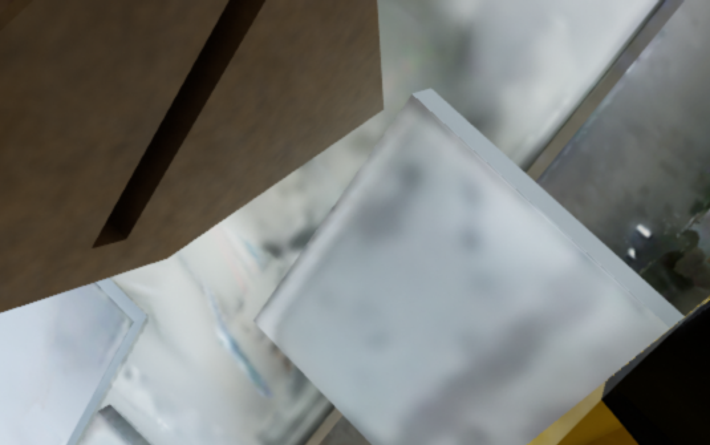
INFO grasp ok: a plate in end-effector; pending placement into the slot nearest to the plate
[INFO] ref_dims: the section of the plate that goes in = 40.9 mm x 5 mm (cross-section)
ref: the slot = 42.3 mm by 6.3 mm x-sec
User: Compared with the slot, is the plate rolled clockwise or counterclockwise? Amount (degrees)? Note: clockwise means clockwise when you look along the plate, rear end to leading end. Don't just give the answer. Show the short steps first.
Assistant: Across its leading end, its midline runs from (263, 314) to (416, 85)
Matched to the slot, that would run from (248, 322) to (429, 83)
So it's rolled about 10° counterclockwise
Final answer: 10° counterclockwise

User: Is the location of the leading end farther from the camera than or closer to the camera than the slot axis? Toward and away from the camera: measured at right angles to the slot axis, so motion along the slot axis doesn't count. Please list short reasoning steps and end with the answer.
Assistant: Leading end at (329, 215), slot at (179, 121)
Gap along the axis ≈ 20.8 mm
Pushed straight in, it lands at (213, 105)
Its miss has a component of 13.7 px farther from the camera
Scale that way ≈ 3.95 px/mm
Offset = 13.7 / 3.95 = 3.5 mm
Final answer: Farther

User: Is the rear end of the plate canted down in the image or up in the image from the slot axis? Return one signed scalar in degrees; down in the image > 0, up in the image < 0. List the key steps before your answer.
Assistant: Leading end at (329, 215)
30 mm back along its center line: (507, 390)
If it were straight, that would be at (509, 387)
The difference has a component of 3.2 px down in the image
At about 8.53 px/mm, that's 3.2 / 8.53 = 0.4 mm
Its rear end leans asin(0.4 / 30) = 1° that way, so its leading end points up in the image
Final answer: +1

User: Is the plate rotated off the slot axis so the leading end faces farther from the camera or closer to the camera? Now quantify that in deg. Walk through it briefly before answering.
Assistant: If it were straight, the plate would be seen about 76° from end-on
It's seen about 75° from end-on
Its rear end leans 76 - 75 = 1° closer to the camera, so its leading end points farther from the camera
Final answer: 1° farther
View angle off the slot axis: 62°
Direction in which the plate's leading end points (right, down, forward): [-0.71, -0.69, 0.14]
